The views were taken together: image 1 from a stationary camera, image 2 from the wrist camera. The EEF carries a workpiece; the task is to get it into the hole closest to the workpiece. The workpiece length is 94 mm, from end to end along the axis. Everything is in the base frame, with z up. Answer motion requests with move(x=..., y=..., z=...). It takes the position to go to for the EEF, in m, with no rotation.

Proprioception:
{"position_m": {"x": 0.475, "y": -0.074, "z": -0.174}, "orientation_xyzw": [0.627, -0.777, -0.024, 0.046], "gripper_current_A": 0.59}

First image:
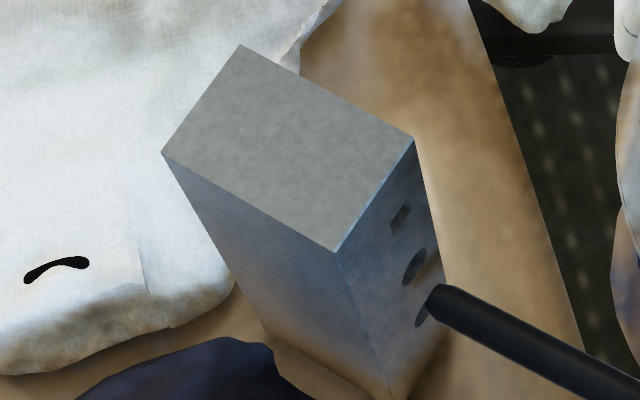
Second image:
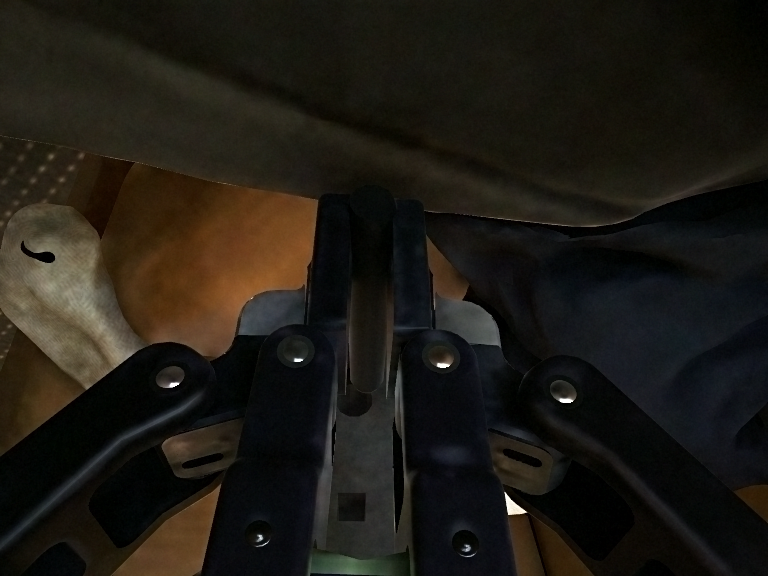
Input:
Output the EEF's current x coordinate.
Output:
0.475
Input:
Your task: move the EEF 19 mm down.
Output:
move(x=0.475, y=-0.074, z=-0.193)
